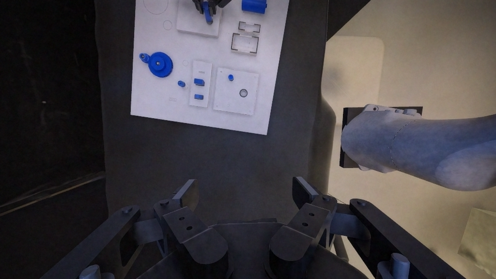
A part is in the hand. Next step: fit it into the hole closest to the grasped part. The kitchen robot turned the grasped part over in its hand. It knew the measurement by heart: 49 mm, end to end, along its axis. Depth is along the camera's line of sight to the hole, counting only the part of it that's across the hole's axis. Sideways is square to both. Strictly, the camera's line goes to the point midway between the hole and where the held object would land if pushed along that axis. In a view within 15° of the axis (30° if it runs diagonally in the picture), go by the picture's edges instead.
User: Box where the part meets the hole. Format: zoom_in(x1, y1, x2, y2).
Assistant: zoom_in(160, 0, 260, 100)
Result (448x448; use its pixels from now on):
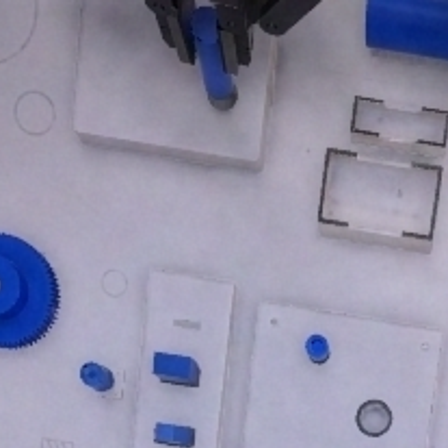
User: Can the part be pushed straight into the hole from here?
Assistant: No. Swing the part's tail end 6° left and 4° away from the camera, pivoting on its bottom. Then slide it straight in.
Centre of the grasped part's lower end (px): (218, 83)
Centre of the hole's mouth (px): (222, 94)
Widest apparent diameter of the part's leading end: 34 px
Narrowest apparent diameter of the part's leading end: 29 px
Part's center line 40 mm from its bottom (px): (209, 36)
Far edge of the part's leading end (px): (212, 67)
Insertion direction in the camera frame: [-0.01, -0.14, 0.99]
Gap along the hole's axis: 9 mm
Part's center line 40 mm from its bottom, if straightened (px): (199, 33)
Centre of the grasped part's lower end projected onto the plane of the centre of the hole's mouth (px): (222, 93)
